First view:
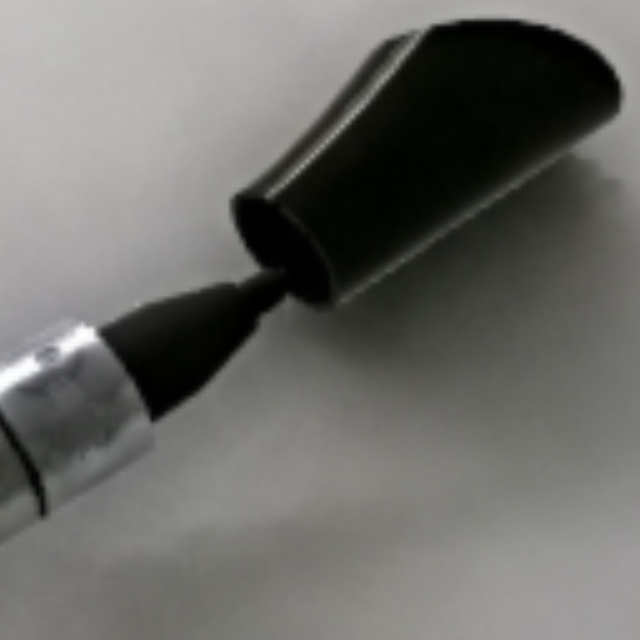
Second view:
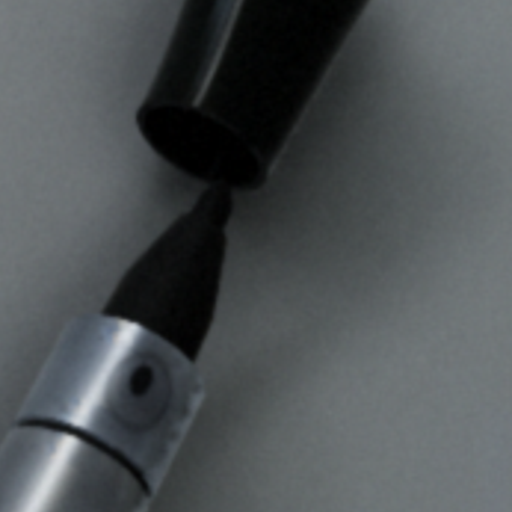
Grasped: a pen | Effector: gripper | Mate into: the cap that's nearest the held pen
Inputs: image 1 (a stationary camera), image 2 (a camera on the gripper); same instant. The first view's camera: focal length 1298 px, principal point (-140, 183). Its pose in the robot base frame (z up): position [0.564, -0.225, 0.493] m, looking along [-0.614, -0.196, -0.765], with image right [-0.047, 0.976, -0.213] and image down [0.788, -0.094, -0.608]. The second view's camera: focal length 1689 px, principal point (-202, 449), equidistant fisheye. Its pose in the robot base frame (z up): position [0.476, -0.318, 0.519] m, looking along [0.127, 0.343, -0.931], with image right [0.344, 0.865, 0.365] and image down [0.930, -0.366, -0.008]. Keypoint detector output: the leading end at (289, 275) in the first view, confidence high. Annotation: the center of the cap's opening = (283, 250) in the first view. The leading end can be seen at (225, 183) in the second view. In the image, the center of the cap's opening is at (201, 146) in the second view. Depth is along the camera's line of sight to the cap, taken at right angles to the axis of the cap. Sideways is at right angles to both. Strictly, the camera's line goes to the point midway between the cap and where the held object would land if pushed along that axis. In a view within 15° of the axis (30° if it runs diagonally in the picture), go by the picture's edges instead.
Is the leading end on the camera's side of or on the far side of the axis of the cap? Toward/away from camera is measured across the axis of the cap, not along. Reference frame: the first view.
Camera's side
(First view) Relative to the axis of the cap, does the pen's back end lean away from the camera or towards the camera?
Towards
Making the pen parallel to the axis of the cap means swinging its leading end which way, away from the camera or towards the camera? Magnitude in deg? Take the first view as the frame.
Towards, 5.2 degrees
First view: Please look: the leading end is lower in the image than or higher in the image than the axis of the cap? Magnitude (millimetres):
Lower, 2.4 mm
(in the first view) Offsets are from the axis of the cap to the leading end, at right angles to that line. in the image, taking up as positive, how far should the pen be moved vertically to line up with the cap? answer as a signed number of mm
+2.4 mm
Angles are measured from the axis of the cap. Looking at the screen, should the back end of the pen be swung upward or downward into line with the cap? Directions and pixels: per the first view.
downward
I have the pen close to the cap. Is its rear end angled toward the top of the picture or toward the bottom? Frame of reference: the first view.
Top
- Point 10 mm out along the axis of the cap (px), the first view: (212, 303)
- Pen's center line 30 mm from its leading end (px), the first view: (52, 418)
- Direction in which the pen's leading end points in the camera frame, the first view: [0.86, -0.45, 0.25]
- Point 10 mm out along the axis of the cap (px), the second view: (161, 221)
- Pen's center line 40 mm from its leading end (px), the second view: (63, 497)
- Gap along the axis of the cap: 2.7 mm
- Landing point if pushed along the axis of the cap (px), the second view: (235, 163)
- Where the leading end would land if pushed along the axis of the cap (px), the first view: (309, 261)
